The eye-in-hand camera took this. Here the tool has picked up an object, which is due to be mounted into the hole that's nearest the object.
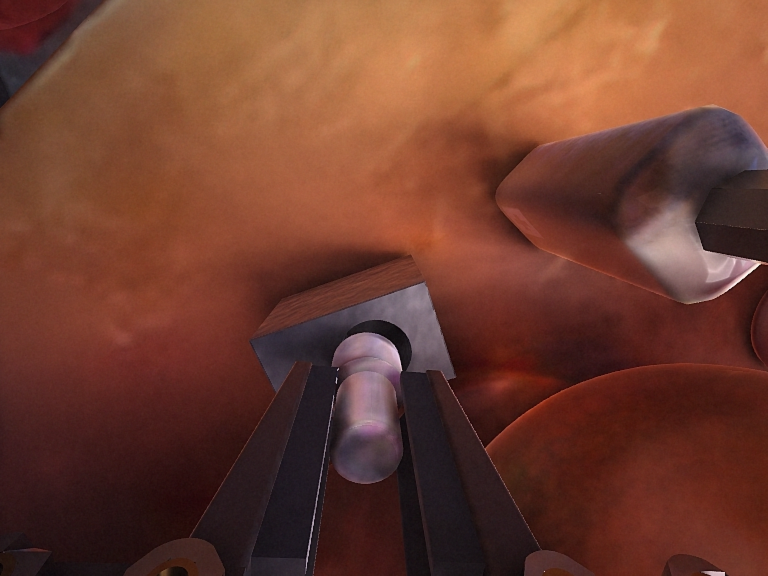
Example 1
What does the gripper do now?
Shift the object 3 mm to the right. Then push it straight in.
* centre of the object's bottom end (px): (366, 362)
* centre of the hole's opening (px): (375, 353)
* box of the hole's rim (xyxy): [339, 319, 411, 385]
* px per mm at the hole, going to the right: 2.7
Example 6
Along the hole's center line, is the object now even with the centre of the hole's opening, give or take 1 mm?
no
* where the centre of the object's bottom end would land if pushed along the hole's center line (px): (366, 355)
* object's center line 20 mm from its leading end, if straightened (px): (365, 394)
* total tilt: 1°
